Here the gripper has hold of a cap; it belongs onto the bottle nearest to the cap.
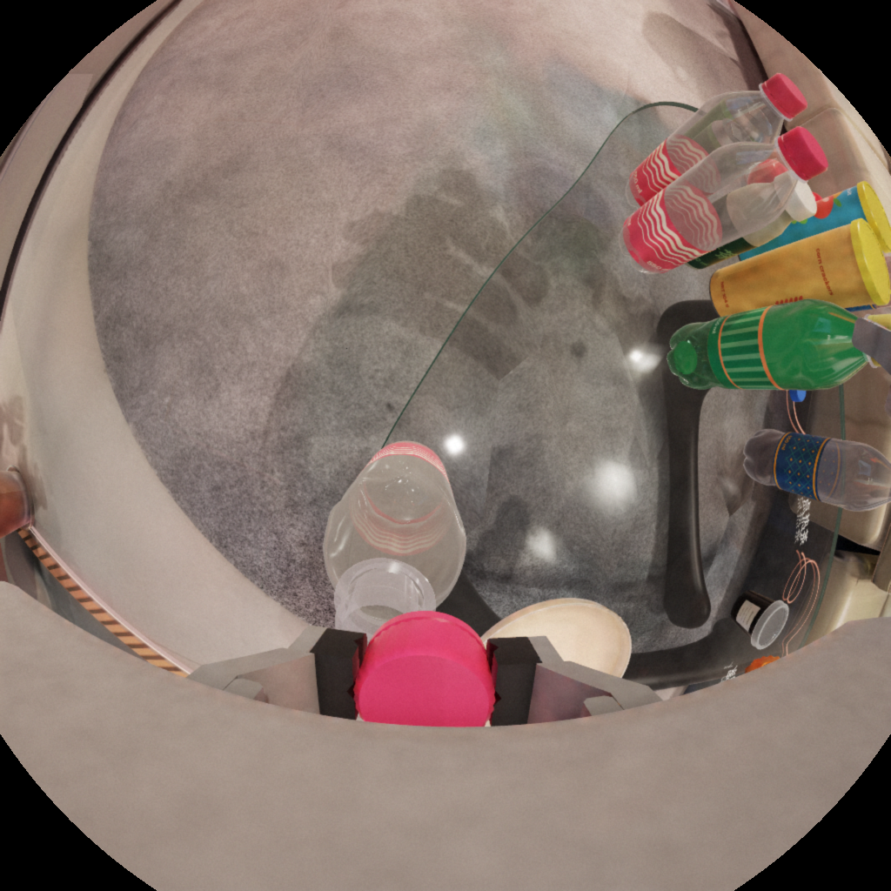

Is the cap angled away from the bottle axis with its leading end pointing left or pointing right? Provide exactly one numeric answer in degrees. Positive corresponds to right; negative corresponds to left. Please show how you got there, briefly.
Leading end at [426, 664]
10 mm back along its center line: [425, 685]
If it were straight, that would be at [427, 691]
The difference has a component of 2.8 px left
At about 4.35 px/mm, that's 2.8 / 4.35 = 0.6 mm
Its rear end leans asin(0.6 / 10) = 3° that way, so its leading end points right
Answer: 3
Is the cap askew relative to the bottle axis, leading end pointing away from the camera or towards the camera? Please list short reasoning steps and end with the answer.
If it were straight, the cap would be seen about 41° from end-on
It's seen about 31° from end-on
Its rear end leans 41 - 31 = 10° towards the camera, so its leading end points away from the camera
Answer: away
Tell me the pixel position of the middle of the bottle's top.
[379, 636]
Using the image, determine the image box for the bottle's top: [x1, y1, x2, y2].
[334, 599, 424, 669]
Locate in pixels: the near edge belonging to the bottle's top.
[380, 599]
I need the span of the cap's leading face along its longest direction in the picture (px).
121 px
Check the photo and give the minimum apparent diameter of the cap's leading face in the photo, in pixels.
99 px
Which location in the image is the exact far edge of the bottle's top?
[378, 669]
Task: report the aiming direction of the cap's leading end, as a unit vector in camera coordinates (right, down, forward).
[-0.02, 0.07, 1.00]
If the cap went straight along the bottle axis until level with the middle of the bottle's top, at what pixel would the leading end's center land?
[425, 639]
